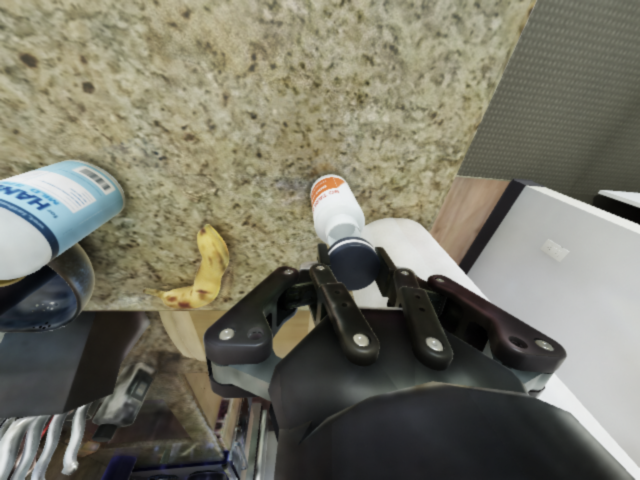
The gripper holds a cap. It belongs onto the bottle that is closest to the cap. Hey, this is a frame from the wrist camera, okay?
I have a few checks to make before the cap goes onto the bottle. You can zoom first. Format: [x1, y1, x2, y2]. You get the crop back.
[300, 190, 410, 300]
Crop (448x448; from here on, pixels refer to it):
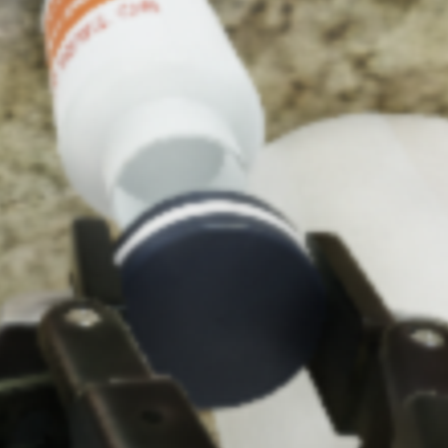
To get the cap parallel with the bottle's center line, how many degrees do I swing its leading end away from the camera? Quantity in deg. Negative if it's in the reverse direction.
-10
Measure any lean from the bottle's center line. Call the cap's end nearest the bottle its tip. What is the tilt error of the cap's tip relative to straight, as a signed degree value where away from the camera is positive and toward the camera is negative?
+10°
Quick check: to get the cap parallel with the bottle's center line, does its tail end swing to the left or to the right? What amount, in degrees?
Right, 1°
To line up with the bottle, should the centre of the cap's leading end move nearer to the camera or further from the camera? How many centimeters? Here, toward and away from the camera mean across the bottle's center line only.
Further, 0.22 cm
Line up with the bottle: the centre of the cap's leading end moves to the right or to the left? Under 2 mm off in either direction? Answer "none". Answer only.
none
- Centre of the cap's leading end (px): [205, 282]
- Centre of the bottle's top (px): [179, 193]
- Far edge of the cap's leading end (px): [231, 363]
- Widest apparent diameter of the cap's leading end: 209 px
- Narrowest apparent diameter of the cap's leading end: 176 px
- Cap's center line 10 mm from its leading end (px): [213, 310]
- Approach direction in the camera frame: [-0.09, -0.57, 0.82]
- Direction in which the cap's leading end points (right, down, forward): [-0.02, -0.44, 0.90]
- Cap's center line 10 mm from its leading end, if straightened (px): [216, 317]
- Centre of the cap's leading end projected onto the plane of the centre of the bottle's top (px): [175, 186]
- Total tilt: 10°
